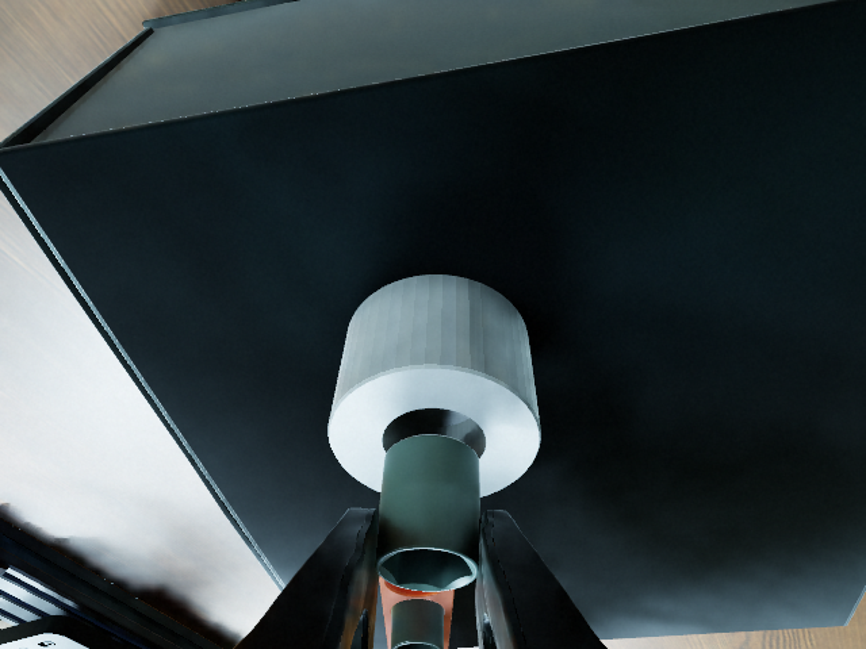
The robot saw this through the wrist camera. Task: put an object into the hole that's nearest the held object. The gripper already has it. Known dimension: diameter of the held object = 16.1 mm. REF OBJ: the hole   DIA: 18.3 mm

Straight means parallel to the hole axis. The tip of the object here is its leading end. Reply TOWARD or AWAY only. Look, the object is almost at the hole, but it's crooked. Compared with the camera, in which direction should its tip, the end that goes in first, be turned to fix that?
AWAY
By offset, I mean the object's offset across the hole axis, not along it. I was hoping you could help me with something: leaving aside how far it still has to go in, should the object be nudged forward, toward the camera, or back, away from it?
back
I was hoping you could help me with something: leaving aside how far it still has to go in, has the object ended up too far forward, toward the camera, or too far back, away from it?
forward
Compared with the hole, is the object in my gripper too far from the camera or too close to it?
It's too close to the camera.
